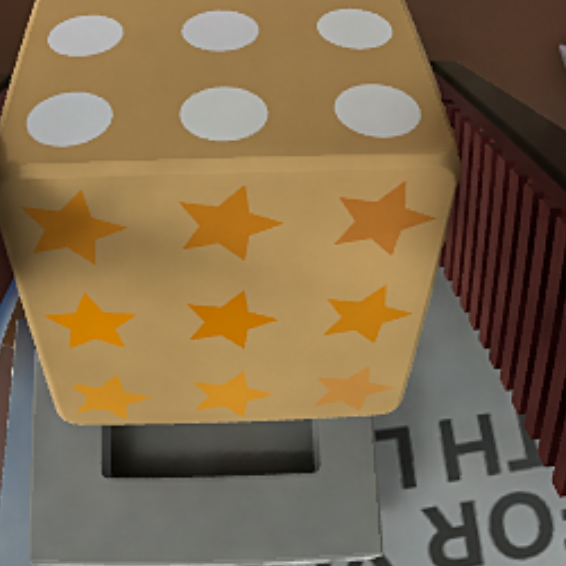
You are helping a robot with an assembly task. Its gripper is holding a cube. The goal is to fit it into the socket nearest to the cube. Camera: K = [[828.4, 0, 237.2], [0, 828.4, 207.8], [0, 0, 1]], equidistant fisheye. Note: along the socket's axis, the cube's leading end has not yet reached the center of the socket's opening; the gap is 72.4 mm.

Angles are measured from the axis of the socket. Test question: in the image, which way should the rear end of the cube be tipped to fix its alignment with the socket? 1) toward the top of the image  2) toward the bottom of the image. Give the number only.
2

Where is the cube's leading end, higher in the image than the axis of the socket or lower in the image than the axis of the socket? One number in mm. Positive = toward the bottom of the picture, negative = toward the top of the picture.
4.9

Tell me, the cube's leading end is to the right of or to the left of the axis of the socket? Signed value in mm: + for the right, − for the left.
5.8

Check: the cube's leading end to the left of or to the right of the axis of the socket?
Right

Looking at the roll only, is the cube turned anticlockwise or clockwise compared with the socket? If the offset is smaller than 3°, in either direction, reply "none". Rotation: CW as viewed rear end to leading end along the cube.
none
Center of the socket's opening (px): [207, 371]
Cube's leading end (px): [225, 294]
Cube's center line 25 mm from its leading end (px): [223, 195]
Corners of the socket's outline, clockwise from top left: [104, 275], [307, 269], [321, 472], [100, 478]
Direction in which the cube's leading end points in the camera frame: [0.00, 0.71, 0.70]
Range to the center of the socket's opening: 22.3 cm
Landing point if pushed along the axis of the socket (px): [229, 389]
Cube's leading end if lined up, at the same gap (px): [194, 269]
